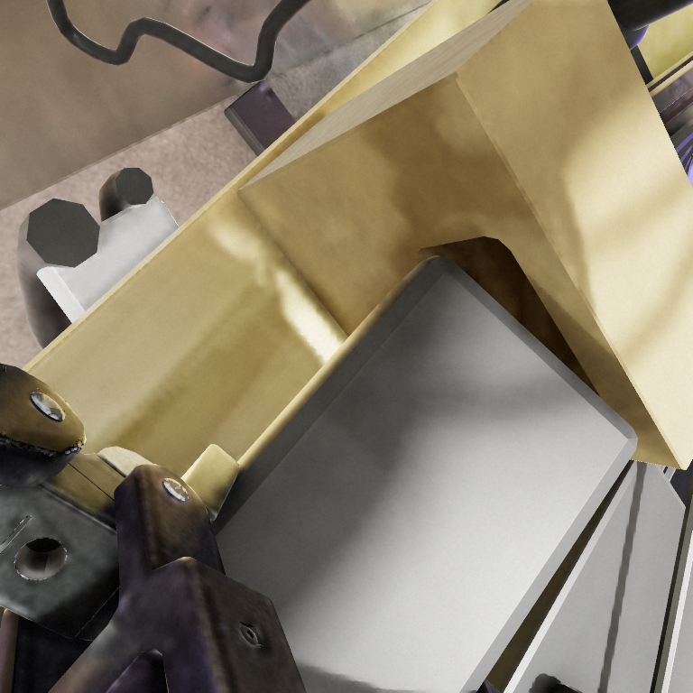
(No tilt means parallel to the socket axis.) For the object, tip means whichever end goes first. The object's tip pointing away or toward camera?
toward
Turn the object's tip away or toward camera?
away
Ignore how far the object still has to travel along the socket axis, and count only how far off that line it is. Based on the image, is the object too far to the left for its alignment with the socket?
No
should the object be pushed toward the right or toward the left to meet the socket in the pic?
toward the left
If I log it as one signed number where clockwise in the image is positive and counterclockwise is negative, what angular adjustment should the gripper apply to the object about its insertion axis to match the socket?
21°
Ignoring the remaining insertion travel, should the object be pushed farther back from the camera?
Yes.
